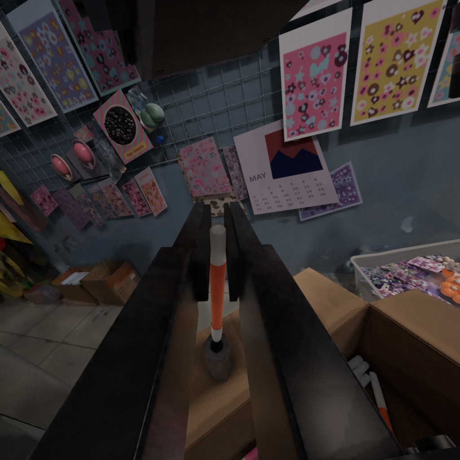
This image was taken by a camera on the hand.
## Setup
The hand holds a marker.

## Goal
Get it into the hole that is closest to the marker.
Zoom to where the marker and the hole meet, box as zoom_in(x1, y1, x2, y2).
zoom_in(160, 290, 260, 390)
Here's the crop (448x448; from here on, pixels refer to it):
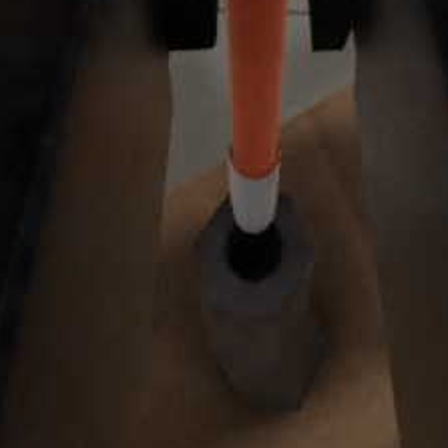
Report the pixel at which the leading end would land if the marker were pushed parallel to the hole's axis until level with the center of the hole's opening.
(253, 234)
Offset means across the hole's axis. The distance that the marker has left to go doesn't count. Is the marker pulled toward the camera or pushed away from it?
pushed
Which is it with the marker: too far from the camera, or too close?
Too far from the camera, 2.5 mm.
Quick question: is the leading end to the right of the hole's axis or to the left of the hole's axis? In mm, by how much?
Left, 0.2 mm
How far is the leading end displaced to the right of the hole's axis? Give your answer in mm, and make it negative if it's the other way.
-0.2
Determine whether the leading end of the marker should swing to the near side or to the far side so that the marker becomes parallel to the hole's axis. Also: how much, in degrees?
Near side, 9°
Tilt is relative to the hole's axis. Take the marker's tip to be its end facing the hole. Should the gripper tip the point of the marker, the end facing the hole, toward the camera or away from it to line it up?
Toward the camera
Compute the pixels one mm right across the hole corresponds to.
4.4
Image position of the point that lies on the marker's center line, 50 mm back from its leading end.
(255, 131)
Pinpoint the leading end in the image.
(254, 212)
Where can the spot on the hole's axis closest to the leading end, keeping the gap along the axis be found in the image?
(254, 225)
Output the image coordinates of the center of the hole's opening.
(253, 246)
